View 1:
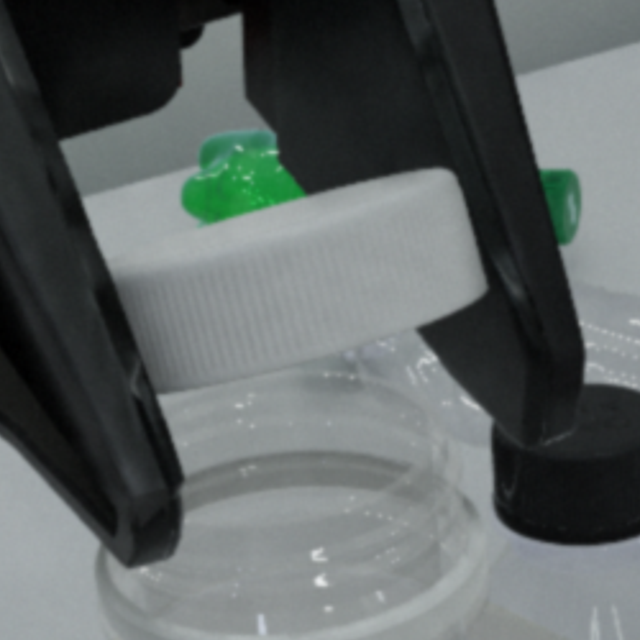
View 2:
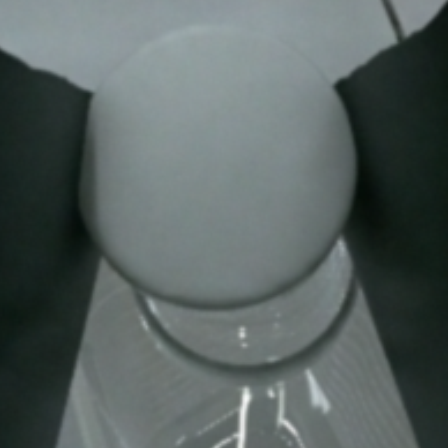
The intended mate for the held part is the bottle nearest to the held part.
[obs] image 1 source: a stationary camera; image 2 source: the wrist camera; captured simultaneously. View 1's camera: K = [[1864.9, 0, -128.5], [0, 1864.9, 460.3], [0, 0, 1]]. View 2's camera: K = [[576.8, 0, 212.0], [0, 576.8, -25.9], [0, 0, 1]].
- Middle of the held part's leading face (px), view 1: (291, 339)
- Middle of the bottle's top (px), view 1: (271, 442)
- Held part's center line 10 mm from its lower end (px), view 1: (265, 244)
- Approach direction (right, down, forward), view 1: [0.21, 0.88, 0.43]
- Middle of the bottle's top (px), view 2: (241, 206)
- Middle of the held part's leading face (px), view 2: (216, 170)
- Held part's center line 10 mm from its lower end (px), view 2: (214, 150)
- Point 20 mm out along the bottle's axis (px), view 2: (236, 131)
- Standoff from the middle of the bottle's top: 1.07 cm
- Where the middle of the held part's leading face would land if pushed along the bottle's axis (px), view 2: (219, 207)
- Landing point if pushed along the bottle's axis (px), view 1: (302, 433)
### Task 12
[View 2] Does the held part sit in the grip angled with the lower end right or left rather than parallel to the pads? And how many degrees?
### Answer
0.3° left
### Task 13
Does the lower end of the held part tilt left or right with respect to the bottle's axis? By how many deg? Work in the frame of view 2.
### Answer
1.1° left
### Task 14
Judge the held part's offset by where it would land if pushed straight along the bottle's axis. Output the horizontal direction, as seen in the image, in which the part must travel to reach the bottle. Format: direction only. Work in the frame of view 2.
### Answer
right
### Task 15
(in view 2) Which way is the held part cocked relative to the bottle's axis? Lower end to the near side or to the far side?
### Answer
Far side
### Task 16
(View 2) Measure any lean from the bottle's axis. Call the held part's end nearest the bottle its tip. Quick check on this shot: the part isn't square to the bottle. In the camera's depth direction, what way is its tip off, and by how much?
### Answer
Away from the camera, 18.4°
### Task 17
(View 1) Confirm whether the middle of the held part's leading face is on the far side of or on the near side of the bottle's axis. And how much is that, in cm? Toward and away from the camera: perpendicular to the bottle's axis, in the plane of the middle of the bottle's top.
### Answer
0.12 cm to the far side
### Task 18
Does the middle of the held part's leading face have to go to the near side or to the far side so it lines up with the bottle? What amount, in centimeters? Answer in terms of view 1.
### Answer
0.12 cm to the near side
